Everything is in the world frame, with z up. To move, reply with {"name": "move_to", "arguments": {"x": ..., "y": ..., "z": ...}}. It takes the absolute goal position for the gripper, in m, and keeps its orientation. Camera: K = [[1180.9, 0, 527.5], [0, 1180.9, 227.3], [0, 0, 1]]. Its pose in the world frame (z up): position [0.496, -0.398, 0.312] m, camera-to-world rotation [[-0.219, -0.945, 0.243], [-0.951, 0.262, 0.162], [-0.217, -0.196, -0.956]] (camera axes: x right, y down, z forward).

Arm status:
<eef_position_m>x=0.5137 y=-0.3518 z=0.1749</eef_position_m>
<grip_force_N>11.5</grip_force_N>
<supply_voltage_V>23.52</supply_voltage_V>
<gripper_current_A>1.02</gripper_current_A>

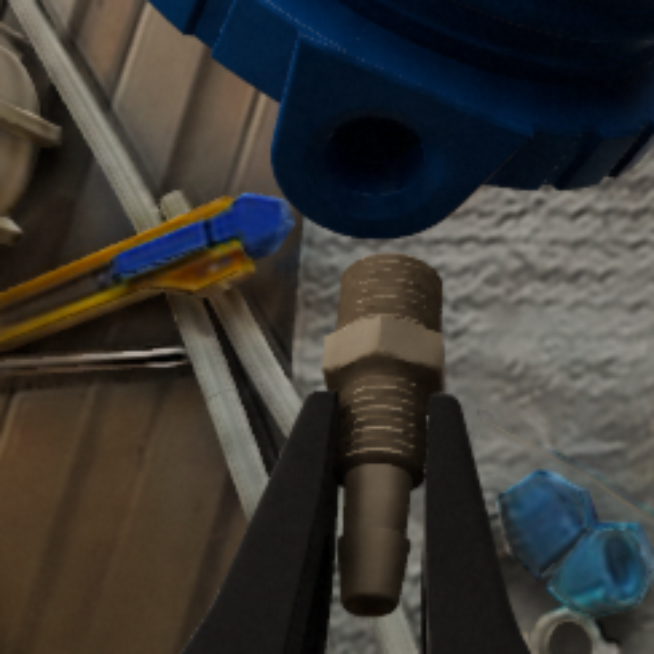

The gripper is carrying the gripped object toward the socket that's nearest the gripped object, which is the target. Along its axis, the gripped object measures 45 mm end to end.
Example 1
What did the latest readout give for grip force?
11.5 N
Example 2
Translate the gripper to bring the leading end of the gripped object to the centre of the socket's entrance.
{"name": "move_to", "arguments": {"x": 0.5304, "y": -0.3521, "z": 0.1735}}
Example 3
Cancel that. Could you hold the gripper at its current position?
{"name": "move_to", "arguments": {"x": 0.5137, "y": -0.3518, "z": 0.1749}}
